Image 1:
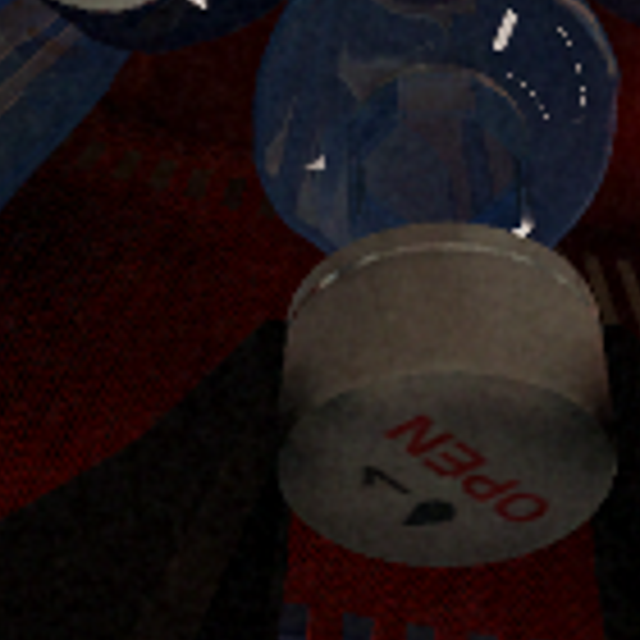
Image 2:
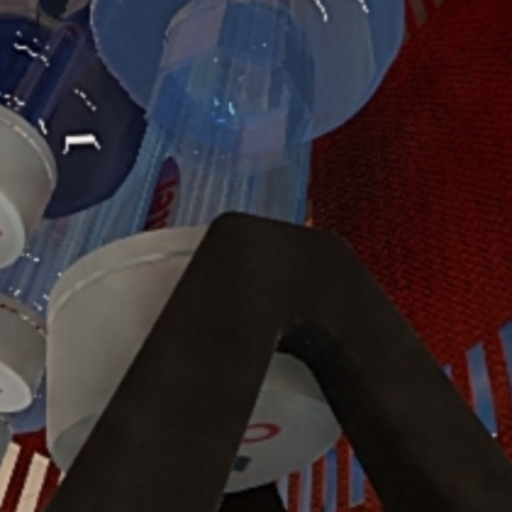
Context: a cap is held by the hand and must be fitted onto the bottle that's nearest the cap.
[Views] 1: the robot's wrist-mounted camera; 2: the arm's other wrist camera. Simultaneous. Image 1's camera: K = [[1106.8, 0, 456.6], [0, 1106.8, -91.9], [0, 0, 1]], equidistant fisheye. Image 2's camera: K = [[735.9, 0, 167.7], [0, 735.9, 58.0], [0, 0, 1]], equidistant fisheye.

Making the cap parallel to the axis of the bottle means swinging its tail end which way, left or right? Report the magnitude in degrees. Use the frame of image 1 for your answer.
Right, 1.3 degrees
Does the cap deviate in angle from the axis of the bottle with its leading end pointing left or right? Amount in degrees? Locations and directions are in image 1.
Right, 1.3 degrees
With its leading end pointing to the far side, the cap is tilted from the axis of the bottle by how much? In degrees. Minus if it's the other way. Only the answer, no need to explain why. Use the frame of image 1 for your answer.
-15.1
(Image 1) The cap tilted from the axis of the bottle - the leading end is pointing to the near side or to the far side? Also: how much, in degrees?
Near side, 15.1 degrees
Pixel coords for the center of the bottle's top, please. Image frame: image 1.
(440, 196)
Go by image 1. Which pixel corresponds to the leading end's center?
(443, 336)
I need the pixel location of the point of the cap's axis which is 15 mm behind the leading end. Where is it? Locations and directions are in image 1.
(445, 448)
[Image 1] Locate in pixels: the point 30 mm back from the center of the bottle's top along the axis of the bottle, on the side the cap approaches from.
(447, 304)
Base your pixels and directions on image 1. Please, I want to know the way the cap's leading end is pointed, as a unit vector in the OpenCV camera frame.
[-0.03, -0.41, 0.91]
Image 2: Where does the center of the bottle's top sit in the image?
(226, 117)
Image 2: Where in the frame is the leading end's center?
(183, 307)
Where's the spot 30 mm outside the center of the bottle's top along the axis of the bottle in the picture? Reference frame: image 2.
(197, 260)
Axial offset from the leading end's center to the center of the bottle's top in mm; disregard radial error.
37 mm
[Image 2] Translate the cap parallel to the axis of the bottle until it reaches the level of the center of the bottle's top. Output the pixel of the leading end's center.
(223, 119)
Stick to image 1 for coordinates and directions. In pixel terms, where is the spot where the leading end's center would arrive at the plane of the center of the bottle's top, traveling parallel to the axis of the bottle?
(435, 193)
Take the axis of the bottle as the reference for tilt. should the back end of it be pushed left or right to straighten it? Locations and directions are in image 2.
left
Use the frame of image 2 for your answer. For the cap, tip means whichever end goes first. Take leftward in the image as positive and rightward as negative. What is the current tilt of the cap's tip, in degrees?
14.9°
